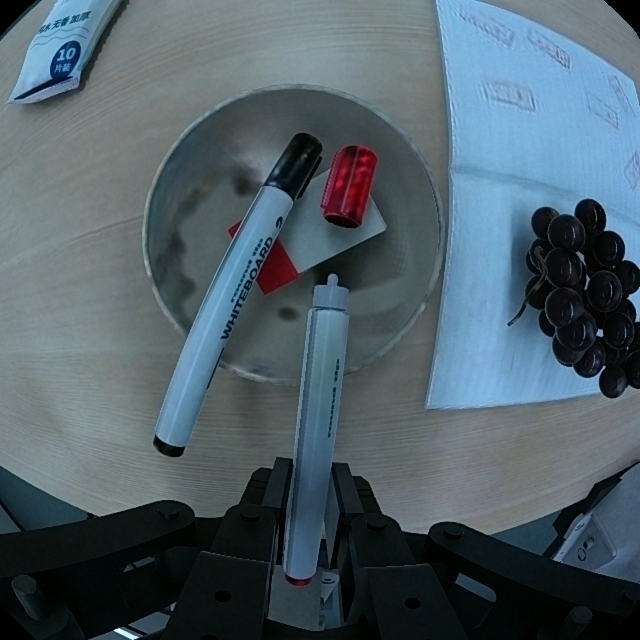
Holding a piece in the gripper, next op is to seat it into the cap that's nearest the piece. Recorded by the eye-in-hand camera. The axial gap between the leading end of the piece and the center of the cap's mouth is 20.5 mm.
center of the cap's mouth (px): (341, 222)
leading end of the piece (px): (333, 273)
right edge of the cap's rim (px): (358, 226)
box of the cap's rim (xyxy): [325, 215, 358, 228]
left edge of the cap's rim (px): (324, 217)
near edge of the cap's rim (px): (342, 216)
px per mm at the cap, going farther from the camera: 0.8
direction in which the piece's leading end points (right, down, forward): [0.11, -0.99, 0.05]
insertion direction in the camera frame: [0.25, -0.97, -0.05]
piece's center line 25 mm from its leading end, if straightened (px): (314, 345)
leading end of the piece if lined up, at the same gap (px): (327, 274)
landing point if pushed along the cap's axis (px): (347, 217)
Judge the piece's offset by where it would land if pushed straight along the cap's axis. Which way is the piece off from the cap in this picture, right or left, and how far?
Right, 1.7 mm
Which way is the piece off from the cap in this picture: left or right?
right
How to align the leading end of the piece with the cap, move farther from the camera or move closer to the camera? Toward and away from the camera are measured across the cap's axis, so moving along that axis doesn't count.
farther
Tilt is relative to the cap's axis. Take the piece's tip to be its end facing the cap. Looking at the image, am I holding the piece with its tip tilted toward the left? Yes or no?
Yes
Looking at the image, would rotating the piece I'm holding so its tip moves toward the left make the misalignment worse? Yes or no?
Yes
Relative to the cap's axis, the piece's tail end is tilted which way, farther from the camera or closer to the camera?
closer
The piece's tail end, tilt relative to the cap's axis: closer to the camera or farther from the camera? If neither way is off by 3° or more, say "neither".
closer
